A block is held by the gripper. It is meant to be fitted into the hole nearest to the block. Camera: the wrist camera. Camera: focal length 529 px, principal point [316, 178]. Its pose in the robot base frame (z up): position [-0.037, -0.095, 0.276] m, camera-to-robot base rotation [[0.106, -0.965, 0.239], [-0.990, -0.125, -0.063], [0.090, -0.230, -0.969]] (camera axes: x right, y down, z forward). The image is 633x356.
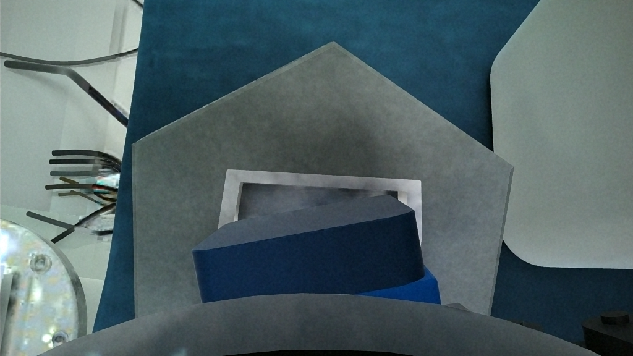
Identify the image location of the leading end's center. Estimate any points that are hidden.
[320, 281]

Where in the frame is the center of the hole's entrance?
[318, 259]

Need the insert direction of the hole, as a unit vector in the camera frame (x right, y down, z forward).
[-0.03, -0.24, 0.97]

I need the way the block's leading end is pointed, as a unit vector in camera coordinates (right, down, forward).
[0.01, -0.05, 1.00]

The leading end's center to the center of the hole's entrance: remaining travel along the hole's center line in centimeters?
1.0 cm

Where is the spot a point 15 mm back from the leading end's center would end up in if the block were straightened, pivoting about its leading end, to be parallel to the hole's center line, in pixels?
[322, 300]

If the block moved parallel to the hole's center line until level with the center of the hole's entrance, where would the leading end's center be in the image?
[319, 270]

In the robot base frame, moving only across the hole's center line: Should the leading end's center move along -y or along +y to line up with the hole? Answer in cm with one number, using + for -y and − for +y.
-0.1

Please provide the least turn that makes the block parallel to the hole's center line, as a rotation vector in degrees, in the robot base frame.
[3, -11, 2]

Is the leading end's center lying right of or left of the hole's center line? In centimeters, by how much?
0.0 cm

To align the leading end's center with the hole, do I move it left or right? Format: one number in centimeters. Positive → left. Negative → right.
0.0

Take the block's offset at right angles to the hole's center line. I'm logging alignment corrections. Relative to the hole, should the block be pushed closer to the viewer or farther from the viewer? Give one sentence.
It should be pushed closer to the viewer.

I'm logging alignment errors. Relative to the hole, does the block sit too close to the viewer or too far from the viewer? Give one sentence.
It sits too far from the viewer.

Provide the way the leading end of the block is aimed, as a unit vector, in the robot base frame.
[0.29, -0.06, -0.96]

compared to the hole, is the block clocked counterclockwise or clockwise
counterclockwise

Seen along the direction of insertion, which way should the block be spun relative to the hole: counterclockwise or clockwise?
It should be spun clockwise.

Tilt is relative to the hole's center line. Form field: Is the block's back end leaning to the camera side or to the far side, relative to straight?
The back end leans 11° to the camera side.

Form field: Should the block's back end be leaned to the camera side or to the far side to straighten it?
The back end should be leaned 11° to the far side.
